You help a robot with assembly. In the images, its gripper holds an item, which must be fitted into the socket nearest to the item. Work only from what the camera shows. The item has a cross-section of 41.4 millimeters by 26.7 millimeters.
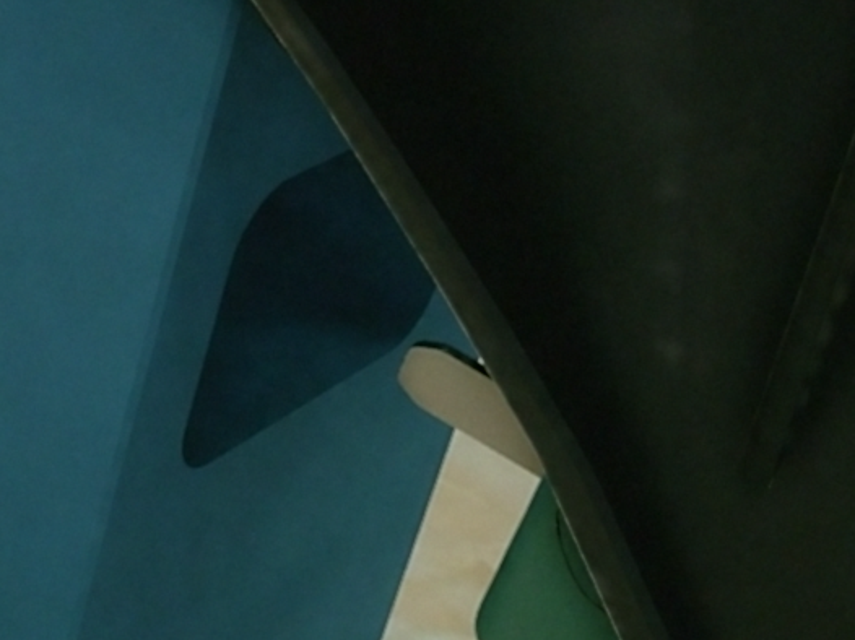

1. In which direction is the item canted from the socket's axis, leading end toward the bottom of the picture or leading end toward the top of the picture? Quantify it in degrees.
Up, 2°
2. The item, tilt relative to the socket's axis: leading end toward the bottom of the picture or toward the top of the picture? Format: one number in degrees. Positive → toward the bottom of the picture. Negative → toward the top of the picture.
-2
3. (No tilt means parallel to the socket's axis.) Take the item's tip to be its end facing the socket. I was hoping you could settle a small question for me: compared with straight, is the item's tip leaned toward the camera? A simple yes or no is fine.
Yes
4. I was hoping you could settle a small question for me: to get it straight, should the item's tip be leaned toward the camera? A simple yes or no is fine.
No
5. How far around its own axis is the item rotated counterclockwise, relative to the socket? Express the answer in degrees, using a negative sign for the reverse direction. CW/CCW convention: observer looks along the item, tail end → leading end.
6
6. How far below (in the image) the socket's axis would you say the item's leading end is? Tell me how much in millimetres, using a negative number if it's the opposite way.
0.1
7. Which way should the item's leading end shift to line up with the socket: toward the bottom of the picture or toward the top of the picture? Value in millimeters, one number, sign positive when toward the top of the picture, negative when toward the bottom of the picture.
0.1
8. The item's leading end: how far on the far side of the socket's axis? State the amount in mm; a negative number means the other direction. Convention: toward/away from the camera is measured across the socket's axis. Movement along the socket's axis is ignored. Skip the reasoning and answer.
-0.1
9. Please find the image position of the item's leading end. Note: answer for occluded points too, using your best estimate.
[439, 325]
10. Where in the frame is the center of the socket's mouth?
[345, 272]
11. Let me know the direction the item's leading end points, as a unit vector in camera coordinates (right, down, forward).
[-0.81, -0.50, 0.30]
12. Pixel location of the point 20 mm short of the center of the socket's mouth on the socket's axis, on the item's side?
[543, 379]
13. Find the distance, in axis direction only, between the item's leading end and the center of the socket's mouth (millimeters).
9.8 mm
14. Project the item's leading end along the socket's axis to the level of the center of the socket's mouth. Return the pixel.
[344, 273]
